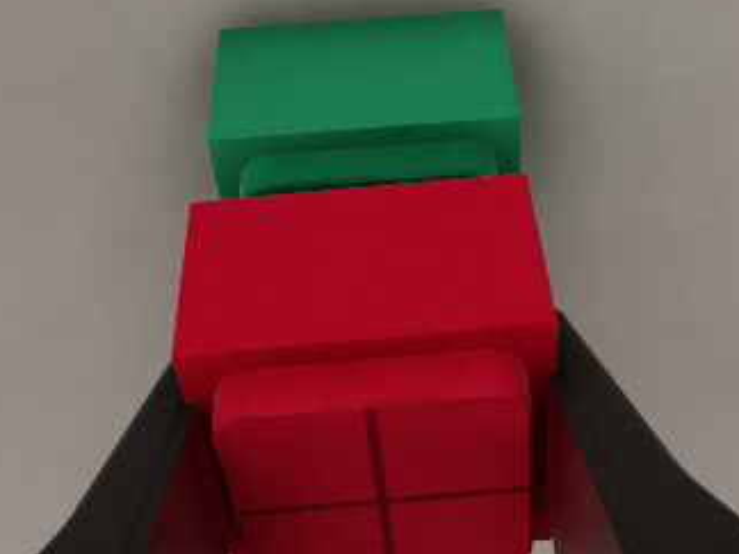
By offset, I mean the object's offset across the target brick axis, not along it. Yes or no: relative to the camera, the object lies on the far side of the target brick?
No

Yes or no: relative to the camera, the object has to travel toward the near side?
No

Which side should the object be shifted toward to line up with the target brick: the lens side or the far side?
the far side

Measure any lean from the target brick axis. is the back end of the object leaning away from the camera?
no

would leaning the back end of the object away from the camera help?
yes
